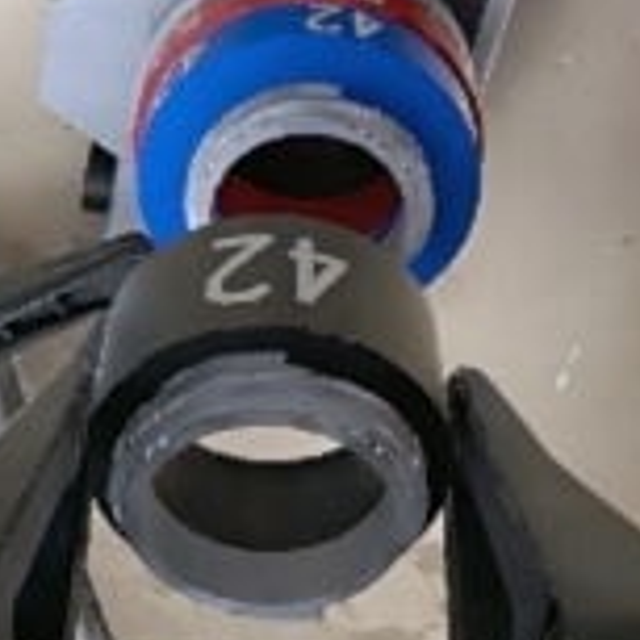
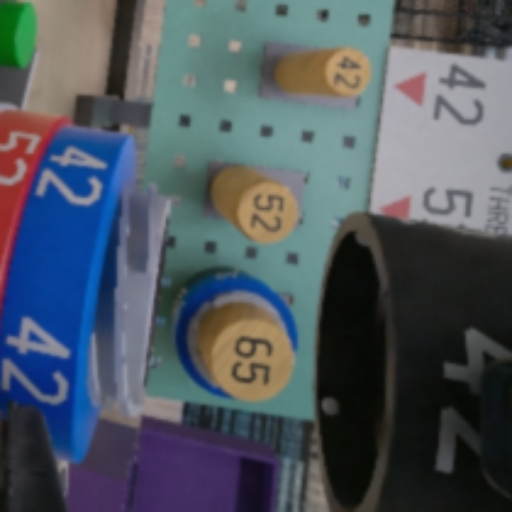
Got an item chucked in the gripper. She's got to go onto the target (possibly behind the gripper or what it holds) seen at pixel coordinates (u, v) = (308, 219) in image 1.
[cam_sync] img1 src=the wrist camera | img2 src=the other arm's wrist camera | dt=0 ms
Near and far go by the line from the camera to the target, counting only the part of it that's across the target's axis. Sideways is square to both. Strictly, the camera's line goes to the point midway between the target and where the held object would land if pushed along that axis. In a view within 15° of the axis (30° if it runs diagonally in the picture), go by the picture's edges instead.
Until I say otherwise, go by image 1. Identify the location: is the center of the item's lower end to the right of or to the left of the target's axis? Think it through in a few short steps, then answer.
Leading end at (272, 353), target at (308, 219)
Gap along the axis ≈ 32.2 mm
Pushed straight on, it lands at (278, 233)
Its miss has a component of 29.4 px to the left
Scale that way ≈ 5.95 px/mm
Offset = 29.4 / 5.95 = 4.9 mm
Answer: left

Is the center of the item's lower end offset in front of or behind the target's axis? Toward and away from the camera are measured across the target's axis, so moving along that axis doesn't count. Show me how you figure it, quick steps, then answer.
Image 1: leading end at (272, 353), target at (308, 219)
Image 2: leading end at (344, 359), target at (156, 297)
Let g be the gap along the axis, d the offset away from image 1's camera, and s the offset to the right in image 1
s ≈ -4.9 mm
In image 1 it looks 20.1 mm out along the axis: 0.55 g + 0.84 d + 0.02 s = 20.1
In image 2 it looks 32.1 mm out along the axis: 1.0 g + 0.03 s = 32.1
Solving: g = 32.2 mm, d = 2.9 mm
Answer: behind

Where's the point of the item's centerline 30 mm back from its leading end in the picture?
(268, 494)

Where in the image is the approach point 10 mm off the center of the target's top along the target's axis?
(307, 252)

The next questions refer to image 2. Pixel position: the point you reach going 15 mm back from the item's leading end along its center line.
(442, 379)

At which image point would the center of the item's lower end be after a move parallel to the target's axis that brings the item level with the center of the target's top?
(153, 317)
